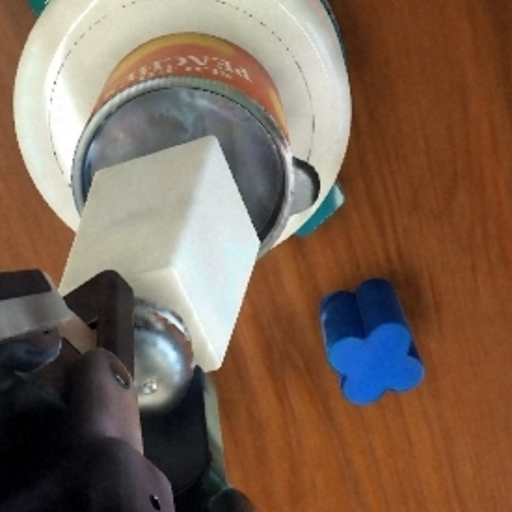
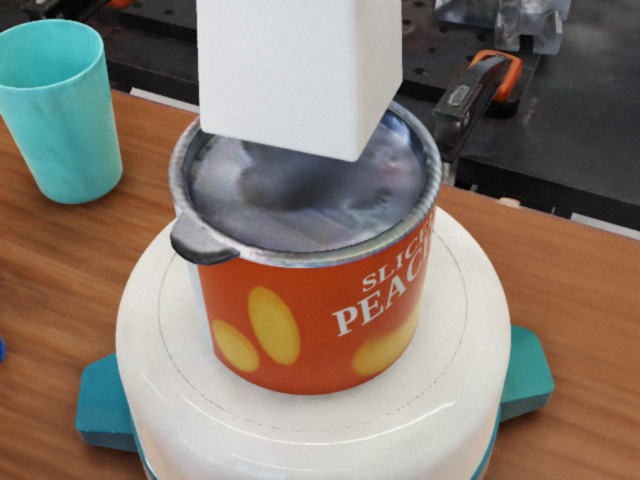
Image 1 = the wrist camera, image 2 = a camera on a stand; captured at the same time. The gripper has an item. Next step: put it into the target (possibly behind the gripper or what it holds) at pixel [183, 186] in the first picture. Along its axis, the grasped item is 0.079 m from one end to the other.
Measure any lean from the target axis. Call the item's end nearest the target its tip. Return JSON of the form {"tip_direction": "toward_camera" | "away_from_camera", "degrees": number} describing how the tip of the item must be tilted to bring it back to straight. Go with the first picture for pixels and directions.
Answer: {"tip_direction": "away_from_camera", "degrees": 5.2}

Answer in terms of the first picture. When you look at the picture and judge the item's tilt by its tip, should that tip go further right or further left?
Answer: The tip should go further left.

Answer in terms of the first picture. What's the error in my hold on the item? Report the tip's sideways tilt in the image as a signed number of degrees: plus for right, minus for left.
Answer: 4.4°

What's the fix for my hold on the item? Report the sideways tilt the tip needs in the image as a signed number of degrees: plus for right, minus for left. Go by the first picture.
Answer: -4.4°

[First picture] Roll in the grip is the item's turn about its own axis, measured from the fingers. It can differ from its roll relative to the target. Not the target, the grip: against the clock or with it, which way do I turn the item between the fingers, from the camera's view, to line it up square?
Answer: against
